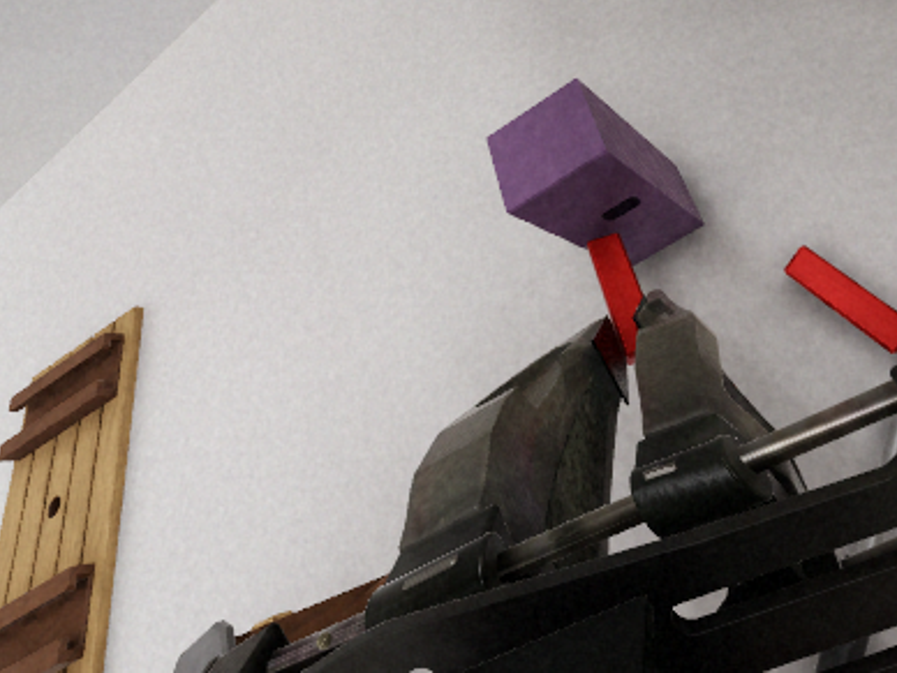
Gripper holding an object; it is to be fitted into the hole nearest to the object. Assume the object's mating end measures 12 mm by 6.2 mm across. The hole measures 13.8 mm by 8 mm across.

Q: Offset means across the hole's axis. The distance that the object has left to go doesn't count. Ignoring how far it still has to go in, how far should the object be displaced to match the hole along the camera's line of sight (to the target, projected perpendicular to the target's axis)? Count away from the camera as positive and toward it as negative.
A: -8.3 mm

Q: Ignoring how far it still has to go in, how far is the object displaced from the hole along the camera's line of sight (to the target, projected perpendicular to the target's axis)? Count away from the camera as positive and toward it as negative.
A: +8.3 mm

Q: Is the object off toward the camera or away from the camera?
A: away from the camera

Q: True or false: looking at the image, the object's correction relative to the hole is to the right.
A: True

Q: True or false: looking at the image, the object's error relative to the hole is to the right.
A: False

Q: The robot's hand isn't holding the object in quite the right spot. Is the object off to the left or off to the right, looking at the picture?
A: It's off to the left.

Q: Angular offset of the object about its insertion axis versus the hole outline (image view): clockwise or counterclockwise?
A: clockwise

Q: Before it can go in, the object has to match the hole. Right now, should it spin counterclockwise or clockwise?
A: counterclockwise

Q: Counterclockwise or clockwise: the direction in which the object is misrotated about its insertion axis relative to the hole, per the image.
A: clockwise
